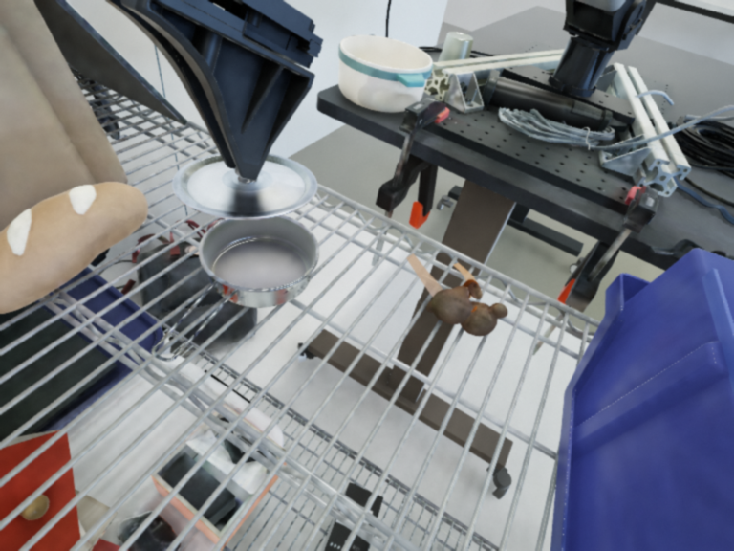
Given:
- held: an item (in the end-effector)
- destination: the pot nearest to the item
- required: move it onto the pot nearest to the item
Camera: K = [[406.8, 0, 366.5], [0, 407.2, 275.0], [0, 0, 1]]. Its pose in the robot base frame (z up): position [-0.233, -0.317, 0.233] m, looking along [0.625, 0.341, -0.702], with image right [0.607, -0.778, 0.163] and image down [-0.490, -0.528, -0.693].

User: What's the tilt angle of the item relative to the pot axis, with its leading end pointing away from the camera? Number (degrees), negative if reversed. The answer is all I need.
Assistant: -5.7
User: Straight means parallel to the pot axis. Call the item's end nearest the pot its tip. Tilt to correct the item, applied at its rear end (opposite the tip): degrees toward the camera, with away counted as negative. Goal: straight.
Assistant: 5.7°
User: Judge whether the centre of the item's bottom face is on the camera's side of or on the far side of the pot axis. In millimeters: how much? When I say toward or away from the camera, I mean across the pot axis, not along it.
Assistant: camera's side, 3 mm
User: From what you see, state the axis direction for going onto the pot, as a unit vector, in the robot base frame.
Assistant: [0.00, 0.00, -1.00]
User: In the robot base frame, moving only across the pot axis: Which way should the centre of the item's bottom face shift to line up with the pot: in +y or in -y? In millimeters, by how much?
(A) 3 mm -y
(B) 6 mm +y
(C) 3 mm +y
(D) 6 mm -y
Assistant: A
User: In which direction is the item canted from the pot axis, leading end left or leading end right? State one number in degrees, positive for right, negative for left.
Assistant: 0.9
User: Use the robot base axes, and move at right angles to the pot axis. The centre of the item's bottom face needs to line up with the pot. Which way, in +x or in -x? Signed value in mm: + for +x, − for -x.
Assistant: 8
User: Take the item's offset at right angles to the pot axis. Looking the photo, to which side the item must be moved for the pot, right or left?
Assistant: Right
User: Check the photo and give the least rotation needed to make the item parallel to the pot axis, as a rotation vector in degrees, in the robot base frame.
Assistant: [5, -3, 0]
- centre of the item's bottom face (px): (248, 185)
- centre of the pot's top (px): (261, 246)
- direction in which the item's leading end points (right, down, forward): [-0.13, 0.76, 0.64]
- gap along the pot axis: 63 mm
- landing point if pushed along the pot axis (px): (251, 249)
